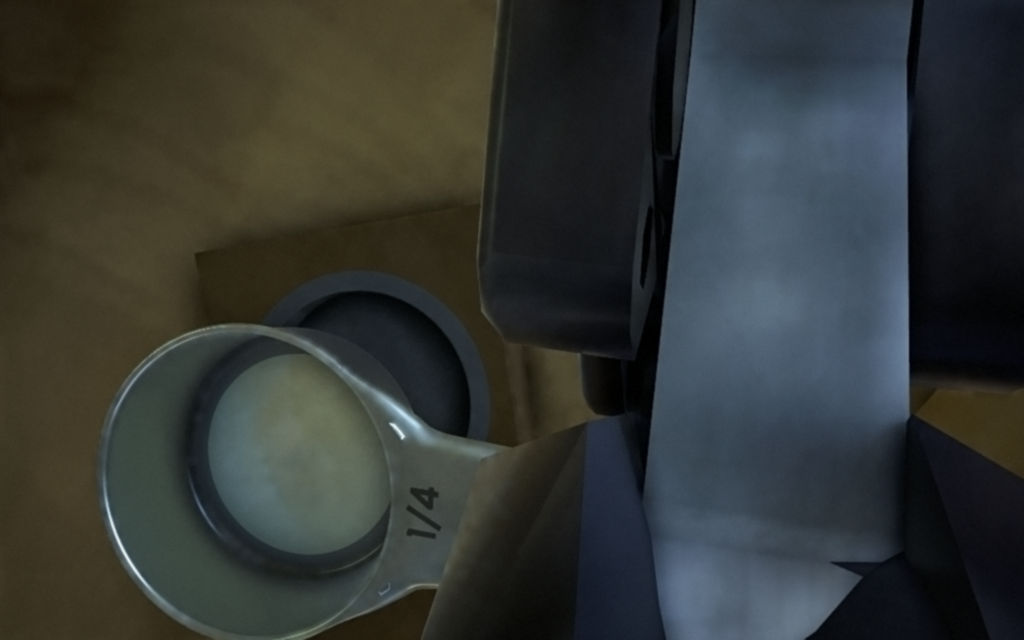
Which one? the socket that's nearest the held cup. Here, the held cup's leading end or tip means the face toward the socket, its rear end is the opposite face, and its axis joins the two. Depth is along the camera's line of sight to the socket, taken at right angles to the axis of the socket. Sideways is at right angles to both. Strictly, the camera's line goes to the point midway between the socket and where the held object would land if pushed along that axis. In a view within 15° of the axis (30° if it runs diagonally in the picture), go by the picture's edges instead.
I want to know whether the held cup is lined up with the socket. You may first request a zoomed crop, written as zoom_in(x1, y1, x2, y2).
zoom_in(160, 210, 590, 640)
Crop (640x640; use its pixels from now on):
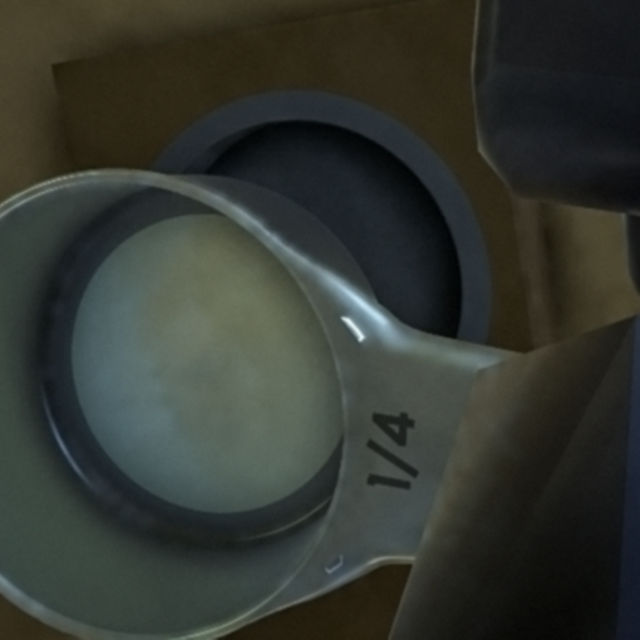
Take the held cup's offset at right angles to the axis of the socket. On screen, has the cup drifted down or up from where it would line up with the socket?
Down
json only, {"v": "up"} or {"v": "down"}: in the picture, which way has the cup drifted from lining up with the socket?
{"v": "down"}
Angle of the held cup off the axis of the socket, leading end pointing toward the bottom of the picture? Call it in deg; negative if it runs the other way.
0
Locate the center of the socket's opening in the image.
x=299, y=287
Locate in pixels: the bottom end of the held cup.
x=212, y=363
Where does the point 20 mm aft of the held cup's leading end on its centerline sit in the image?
x=143, y=401
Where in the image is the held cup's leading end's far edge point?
x=62, y=439
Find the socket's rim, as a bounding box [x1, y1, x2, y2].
[146, 120, 460, 451]
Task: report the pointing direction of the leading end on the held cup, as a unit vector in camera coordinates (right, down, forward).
[0.19, -0.08, 0.98]
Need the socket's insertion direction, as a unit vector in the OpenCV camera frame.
[0.20, -0.08, 0.98]
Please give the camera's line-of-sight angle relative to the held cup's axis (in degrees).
28
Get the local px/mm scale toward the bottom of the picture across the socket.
5.9
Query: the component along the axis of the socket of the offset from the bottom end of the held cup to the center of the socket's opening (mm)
36
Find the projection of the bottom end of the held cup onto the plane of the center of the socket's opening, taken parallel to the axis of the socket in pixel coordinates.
x=307, y=312
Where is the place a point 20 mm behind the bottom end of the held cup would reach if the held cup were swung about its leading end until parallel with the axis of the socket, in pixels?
x=142, y=401
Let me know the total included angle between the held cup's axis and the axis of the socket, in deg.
0
